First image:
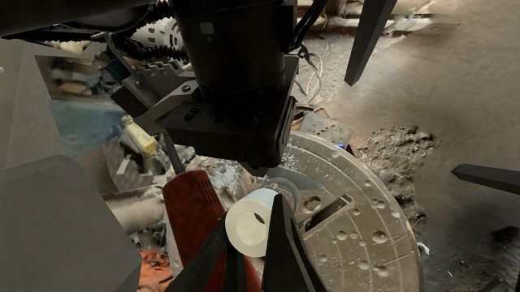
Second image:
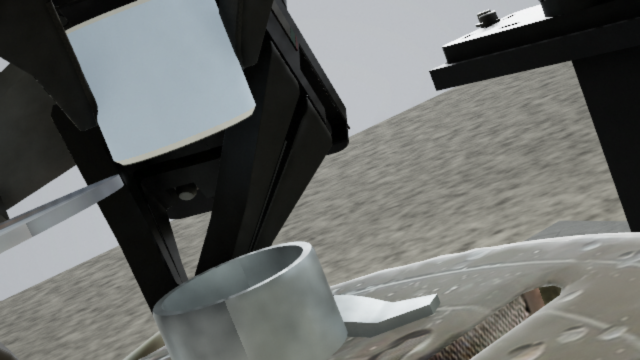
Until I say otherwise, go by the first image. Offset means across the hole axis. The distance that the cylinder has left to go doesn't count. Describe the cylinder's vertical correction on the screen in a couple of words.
Move it down
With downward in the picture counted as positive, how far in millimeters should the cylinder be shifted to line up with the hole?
+2.9 mm
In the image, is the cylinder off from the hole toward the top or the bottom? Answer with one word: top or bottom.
top
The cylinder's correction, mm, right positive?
-1.9 mm
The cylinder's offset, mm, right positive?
1.9 mm
